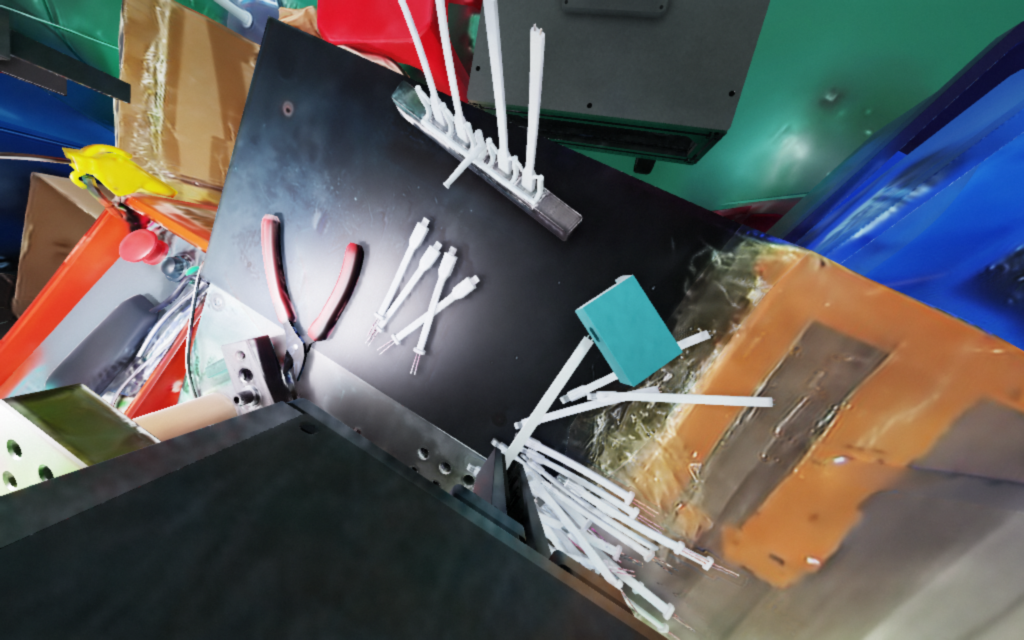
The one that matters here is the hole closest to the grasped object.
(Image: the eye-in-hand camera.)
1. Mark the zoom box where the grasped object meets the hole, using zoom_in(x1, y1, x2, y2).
zoom_in(510, 290, 610, 390)
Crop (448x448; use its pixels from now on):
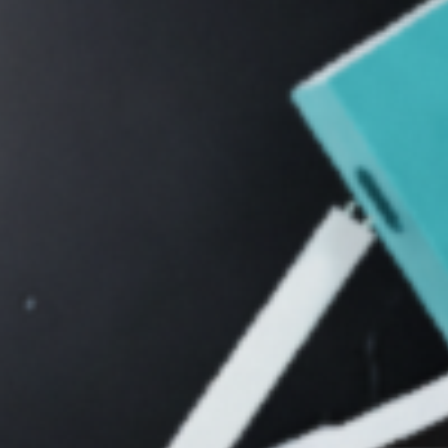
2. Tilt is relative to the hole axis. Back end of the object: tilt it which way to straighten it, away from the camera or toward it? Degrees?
Toward the camera, 7°
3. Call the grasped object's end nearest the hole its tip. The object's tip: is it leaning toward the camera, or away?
toward
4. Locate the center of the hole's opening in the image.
(379, 200)
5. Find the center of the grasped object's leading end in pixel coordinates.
(363, 208)
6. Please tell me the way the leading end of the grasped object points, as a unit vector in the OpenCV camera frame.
[0.56, -0.83, 0.08]
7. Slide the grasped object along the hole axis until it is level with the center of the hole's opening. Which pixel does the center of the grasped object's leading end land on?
(387, 192)
